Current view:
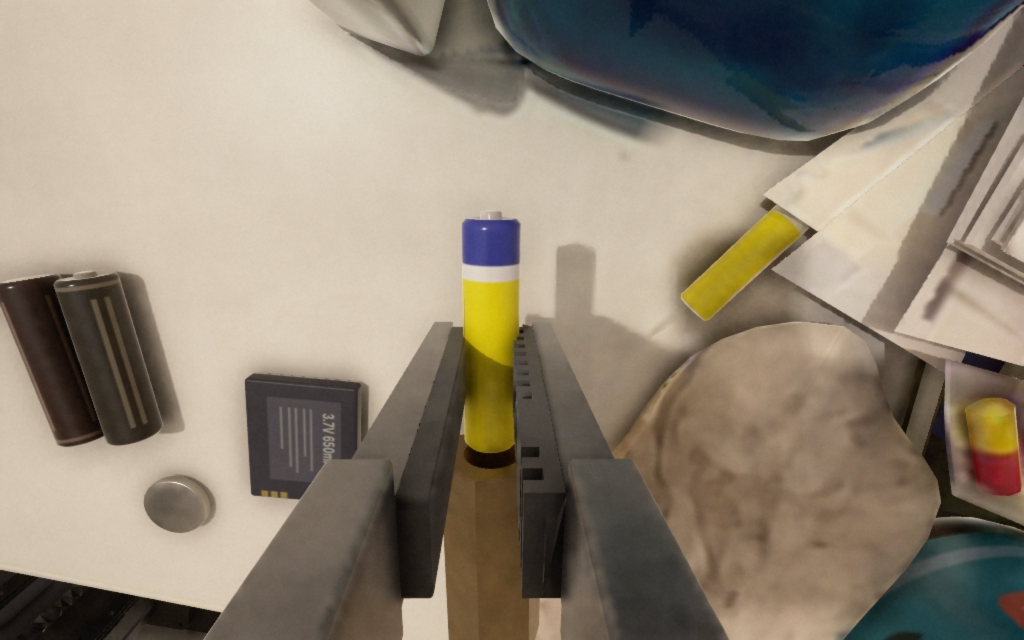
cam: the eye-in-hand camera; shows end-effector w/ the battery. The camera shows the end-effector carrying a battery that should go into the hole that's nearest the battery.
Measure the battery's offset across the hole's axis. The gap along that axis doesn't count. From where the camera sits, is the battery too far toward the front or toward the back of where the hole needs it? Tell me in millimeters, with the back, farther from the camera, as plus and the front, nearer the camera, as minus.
+2 mm
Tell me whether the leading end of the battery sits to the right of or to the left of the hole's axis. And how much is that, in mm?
0 mm
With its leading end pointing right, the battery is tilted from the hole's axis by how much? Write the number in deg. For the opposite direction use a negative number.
-1
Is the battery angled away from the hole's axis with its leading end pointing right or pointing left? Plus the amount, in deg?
Left, 1 degree
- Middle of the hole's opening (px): (492, 452)
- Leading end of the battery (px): (491, 442)
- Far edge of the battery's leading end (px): (490, 429)
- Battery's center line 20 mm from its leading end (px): (491, 344)
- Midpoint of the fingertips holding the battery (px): (492, 353)
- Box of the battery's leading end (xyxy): [464, 429, 517, 456]
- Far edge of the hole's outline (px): (491, 438)
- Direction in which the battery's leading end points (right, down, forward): [-0.01, 0.97, 0.26]
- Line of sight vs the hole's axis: 59 degrees
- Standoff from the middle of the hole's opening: 1 mm
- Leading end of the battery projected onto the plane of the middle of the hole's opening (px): (491, 447)
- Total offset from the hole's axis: 2 mm
